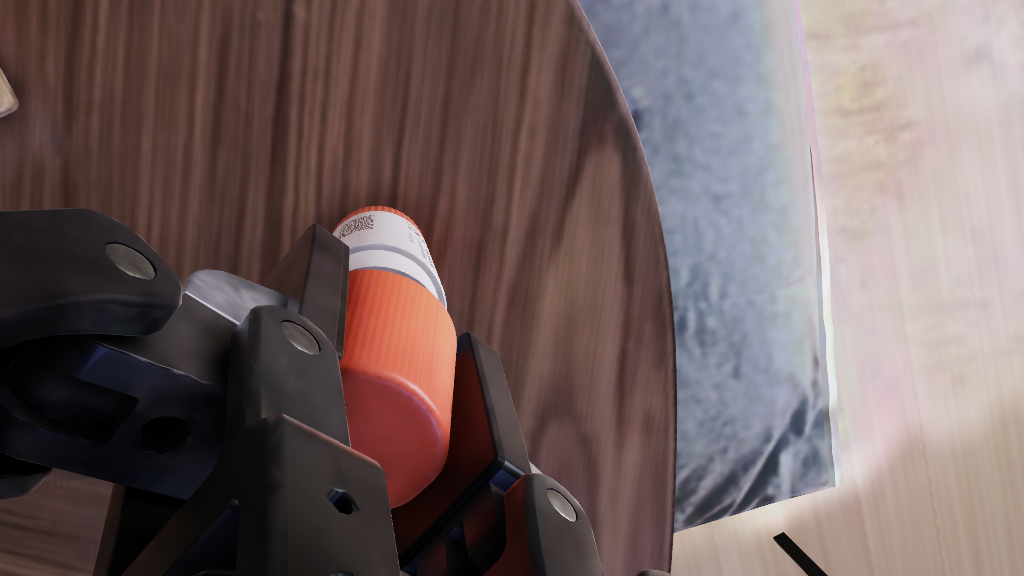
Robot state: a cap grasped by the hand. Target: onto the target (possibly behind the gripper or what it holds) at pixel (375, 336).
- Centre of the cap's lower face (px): (373, 341)
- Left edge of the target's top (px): (301, 338)
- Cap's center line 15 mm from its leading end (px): (361, 399)
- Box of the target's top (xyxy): [302, 266, 446, 404]
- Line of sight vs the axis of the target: 13.3°
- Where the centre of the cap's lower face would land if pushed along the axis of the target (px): (373, 333)
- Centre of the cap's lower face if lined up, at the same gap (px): (375, 344)
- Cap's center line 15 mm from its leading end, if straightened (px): (372, 365)
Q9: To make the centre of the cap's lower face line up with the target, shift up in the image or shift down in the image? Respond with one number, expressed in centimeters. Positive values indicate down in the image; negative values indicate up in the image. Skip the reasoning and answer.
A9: 0.06
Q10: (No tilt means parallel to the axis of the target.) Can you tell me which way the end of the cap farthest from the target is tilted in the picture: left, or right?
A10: Left
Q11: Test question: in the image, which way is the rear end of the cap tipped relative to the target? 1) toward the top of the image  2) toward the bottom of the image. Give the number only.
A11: 2
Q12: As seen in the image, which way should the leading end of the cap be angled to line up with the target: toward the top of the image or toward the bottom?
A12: bottom
